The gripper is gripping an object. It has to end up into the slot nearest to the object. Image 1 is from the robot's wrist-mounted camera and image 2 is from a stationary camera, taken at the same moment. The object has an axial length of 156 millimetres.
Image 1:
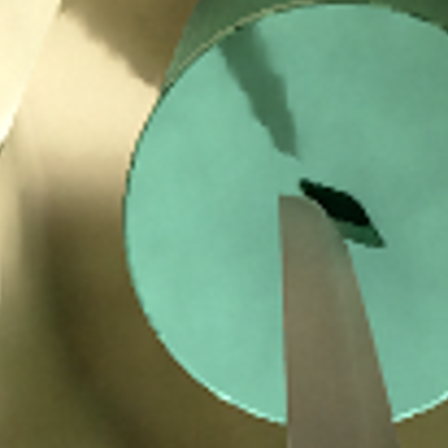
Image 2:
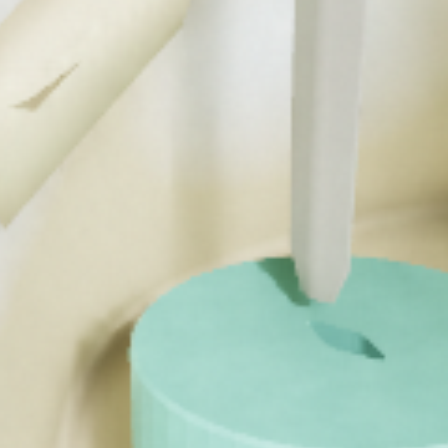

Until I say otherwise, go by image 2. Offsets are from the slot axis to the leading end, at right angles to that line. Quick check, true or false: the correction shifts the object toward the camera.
True

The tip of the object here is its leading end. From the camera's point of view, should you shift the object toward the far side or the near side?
The near side

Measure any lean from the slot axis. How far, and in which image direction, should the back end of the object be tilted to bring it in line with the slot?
2° to the right

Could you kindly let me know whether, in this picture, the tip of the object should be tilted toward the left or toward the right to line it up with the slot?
The tip should be tilted toward the left.

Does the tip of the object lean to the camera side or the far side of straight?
It leans to the far side, by 8°.

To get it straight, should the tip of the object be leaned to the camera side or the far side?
Lean it 8° to the camera side.

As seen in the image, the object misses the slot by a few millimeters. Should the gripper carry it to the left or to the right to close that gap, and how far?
To the right, 3 mm

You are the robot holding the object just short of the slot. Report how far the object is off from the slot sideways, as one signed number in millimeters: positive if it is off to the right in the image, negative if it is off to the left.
-3 mm
